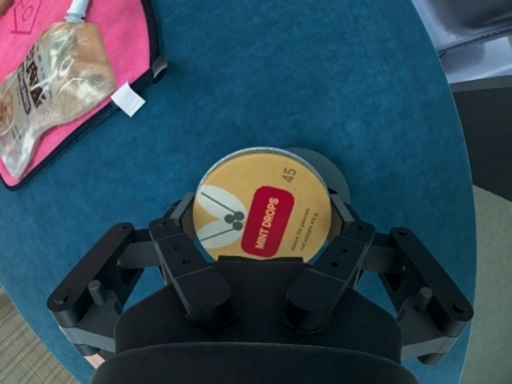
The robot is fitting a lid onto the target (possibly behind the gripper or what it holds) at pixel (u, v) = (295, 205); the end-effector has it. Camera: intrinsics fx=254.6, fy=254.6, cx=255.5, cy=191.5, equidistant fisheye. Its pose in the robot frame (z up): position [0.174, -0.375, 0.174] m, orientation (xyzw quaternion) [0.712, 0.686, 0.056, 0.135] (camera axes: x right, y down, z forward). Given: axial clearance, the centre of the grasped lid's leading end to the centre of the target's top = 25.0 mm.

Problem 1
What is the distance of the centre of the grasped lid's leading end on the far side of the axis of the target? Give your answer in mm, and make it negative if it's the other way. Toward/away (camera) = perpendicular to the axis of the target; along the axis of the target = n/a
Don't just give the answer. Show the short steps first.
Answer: Leading end at (262, 215), target at (295, 205)
Gap along the axis ≈ 25.0 mm
Pushed straight on, it lands at (265, 201)
Its miss has a component of 2.7 px to the near side
Scale that way ≈ 1.46 px/mm
Offset = 2.7 / 1.46 = 1.8 mm
Final answer: -1.8

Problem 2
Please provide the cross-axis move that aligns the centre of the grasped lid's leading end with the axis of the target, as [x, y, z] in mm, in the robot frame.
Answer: [3.2, 19.5, 0.0]

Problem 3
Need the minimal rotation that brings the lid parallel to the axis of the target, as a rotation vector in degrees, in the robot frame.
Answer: [4, -6, 0]

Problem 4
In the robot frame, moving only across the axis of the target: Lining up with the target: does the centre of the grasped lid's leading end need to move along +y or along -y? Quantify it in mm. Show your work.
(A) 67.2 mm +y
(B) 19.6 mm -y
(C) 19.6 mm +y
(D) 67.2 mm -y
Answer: Move right ≈ 19.7 mm, along [0.07, 1.00, 0.00]
Move to the far side ≈ 1.9 mm, along [1.00, -0.07, 0.00]
y: 19.7 × 1.0 + 1.9 × -0.07 = 19.6 mm
Final answer: C

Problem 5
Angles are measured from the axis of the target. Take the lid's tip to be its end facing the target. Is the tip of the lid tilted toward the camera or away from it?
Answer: toward

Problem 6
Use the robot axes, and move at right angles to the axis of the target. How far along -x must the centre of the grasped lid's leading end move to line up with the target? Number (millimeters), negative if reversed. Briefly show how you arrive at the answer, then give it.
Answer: Move right ≈ 19.7 mm, along [0.07, 1.00, 0.00]
Move to the far side ≈ 1.9 mm, along [1.00, -0.07, 0.00]
x: 19.7 × 0.07 + 1.9 × 1.0 = 3.3 mm
Final answer: -3.3
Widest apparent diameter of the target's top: 112 px
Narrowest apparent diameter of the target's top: 106 px
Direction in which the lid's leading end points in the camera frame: [0.03, -0.36, 0.93]
